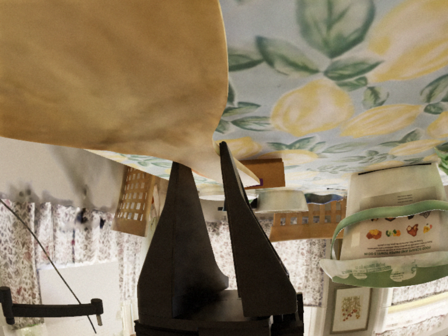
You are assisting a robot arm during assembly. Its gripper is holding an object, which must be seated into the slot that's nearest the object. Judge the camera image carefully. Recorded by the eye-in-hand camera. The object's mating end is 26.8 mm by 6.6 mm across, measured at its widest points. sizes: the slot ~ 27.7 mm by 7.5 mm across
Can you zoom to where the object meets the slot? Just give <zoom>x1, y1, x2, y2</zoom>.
<zoom>190, 130, 290, 230</zoom>
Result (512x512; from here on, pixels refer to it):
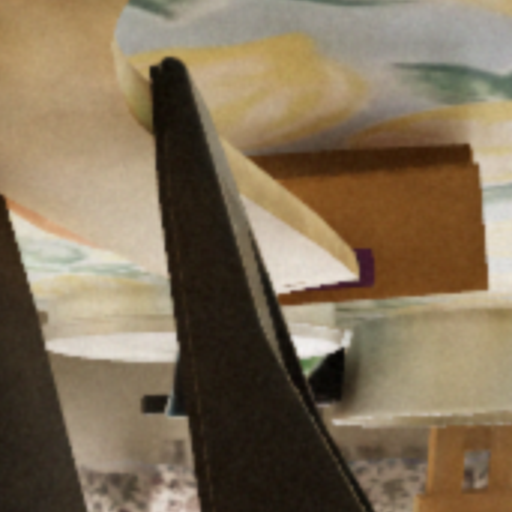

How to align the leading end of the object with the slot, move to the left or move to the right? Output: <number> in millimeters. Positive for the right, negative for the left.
-2

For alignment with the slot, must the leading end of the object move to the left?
Yes

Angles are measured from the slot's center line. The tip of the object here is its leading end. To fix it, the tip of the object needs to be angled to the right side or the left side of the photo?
It needs to be angled to the left side.

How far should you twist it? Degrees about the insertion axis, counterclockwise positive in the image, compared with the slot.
-7

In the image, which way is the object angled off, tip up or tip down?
Tip down
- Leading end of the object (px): (303,275)
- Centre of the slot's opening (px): (299,271)
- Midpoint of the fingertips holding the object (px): (76,106)
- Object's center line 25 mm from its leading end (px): (283,266)
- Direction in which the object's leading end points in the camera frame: [0.27, 0.15, 0.95]

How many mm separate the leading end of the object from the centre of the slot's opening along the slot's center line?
Hard to tell when looking along the axis: about 4 to 31 mm. A side view would settle it.
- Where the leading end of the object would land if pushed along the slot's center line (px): (306,274)
